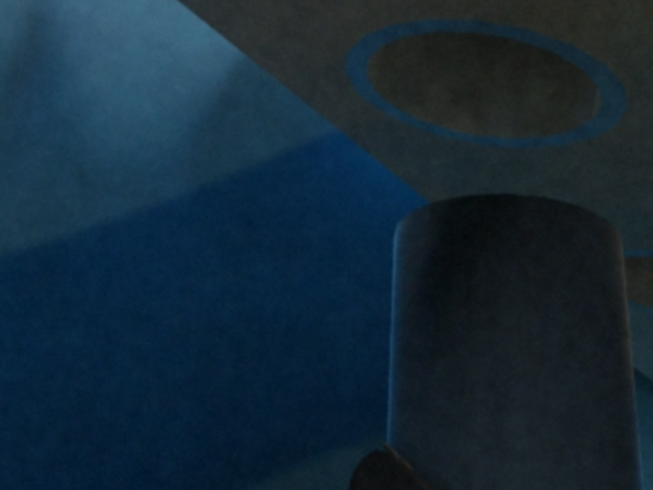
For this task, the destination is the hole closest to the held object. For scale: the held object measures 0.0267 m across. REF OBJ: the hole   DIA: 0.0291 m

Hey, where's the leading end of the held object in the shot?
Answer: (503, 241)

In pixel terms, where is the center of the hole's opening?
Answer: (478, 88)

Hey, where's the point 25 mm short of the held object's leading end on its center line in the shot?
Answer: (508, 439)

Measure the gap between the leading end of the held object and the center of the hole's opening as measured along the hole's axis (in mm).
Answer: 18.4 mm

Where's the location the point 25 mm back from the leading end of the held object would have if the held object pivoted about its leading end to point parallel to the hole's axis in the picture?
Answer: (470, 436)

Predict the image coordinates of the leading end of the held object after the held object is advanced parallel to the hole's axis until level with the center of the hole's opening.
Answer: (525, 114)

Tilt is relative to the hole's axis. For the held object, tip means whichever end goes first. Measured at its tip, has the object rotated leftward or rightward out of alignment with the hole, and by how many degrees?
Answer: Leftward, 9°

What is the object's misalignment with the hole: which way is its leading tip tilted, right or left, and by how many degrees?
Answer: Left, 9 degrees

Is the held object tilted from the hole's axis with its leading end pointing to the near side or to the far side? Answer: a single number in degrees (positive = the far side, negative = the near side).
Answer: 6

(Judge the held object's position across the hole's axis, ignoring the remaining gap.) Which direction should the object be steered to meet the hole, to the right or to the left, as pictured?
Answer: It should be steered to the left.

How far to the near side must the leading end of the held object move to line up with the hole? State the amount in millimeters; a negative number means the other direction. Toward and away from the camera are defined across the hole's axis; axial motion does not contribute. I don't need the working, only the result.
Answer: 5.3

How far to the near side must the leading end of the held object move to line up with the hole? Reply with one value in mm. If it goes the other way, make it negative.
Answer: 5.3

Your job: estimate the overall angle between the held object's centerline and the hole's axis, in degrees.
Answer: 11°
